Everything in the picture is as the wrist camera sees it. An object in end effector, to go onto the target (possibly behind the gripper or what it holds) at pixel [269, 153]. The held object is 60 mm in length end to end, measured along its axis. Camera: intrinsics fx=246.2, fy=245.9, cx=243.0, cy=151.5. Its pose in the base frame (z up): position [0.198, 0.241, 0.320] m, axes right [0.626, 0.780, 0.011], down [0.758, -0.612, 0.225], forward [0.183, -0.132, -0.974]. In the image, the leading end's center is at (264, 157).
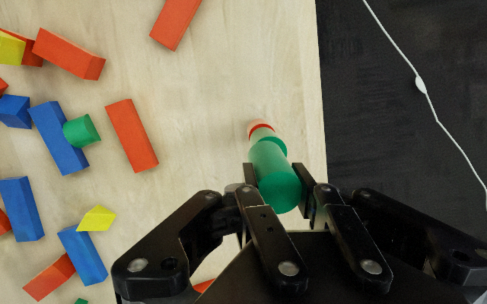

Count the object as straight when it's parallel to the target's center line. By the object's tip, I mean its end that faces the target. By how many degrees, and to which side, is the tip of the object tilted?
3° to the left
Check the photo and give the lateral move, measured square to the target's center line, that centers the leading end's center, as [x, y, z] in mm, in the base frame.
[1.1, 5.0, 0.0]
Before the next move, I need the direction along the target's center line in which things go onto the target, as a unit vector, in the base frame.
[0.00, 0.00, -1.00]
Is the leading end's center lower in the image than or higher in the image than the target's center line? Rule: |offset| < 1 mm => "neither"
Lower
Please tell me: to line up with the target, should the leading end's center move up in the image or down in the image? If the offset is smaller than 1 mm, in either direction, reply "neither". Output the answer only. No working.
Up
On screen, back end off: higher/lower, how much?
Lower, 7°
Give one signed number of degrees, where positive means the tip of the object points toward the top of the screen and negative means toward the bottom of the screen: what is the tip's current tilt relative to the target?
7
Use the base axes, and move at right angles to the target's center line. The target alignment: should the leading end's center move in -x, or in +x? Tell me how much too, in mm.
+x, 1.1 mm
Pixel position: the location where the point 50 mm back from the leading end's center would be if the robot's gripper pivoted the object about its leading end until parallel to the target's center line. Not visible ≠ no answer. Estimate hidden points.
(272, 176)
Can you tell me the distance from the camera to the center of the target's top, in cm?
20.8 cm
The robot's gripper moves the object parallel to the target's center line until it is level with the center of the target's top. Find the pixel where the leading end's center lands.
(264, 156)
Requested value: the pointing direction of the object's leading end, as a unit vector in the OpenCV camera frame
[-0.06, -0.35, 0.93]
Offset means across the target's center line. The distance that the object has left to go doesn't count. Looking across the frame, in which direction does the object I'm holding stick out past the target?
To the left.
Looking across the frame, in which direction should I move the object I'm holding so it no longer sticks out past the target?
To the right.
